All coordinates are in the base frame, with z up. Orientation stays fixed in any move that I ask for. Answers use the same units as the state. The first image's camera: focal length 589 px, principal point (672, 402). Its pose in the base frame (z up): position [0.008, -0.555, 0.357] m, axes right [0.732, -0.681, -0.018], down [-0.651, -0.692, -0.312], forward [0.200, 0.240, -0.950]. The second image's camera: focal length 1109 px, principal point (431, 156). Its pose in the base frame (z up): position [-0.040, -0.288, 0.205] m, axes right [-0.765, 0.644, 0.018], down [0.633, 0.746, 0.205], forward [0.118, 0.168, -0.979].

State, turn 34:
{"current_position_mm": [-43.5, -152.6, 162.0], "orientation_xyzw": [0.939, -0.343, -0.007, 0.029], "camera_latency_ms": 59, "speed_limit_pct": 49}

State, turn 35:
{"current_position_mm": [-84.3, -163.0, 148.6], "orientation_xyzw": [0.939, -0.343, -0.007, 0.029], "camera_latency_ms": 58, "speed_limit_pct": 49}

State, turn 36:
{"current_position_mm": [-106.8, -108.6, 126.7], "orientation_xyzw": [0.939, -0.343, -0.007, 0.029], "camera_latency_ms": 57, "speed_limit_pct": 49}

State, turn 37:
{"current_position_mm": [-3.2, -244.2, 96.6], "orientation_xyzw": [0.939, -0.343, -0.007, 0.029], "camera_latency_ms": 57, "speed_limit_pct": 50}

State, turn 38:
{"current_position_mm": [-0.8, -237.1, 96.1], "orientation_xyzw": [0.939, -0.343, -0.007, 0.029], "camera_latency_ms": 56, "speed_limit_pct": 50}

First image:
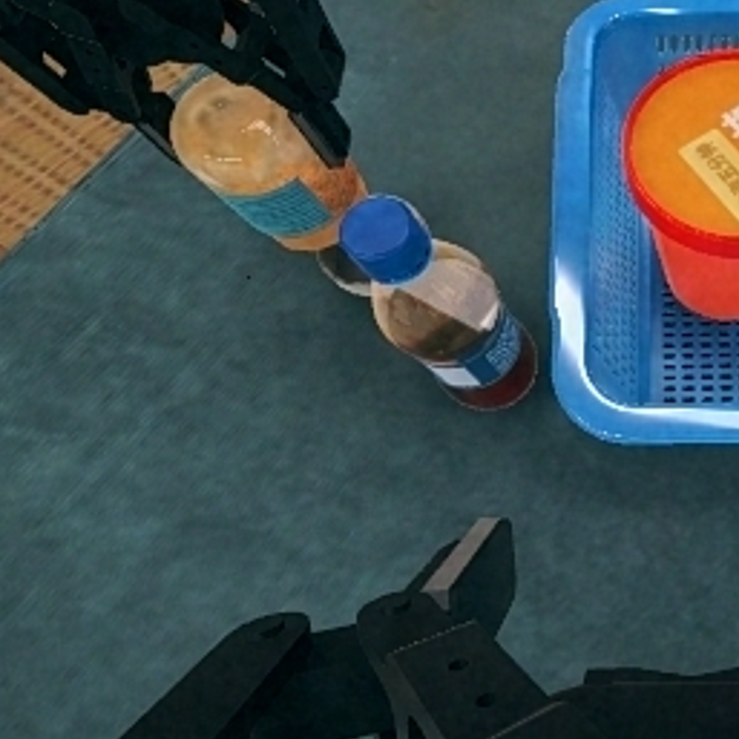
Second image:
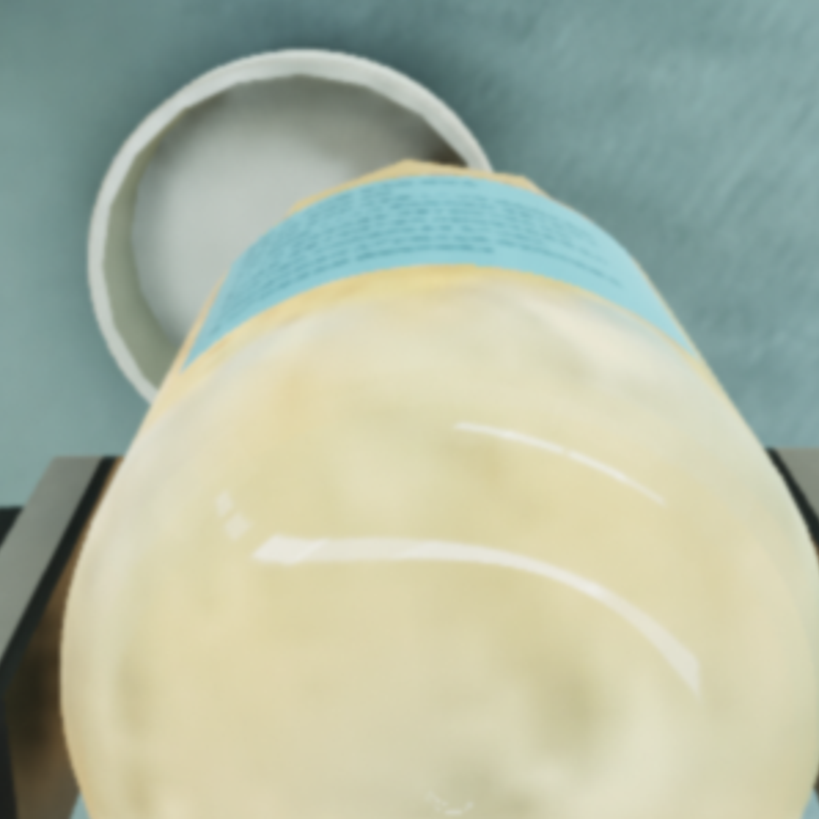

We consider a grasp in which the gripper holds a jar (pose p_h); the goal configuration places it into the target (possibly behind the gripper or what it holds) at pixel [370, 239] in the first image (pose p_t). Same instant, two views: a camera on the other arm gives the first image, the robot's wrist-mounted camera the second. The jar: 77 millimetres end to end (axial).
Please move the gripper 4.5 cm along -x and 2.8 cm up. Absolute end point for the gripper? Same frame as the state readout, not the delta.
[-45.8, -237.1, 124.1]
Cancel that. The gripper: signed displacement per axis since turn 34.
[42.7, -84.5, -65.9]
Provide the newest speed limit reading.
50%
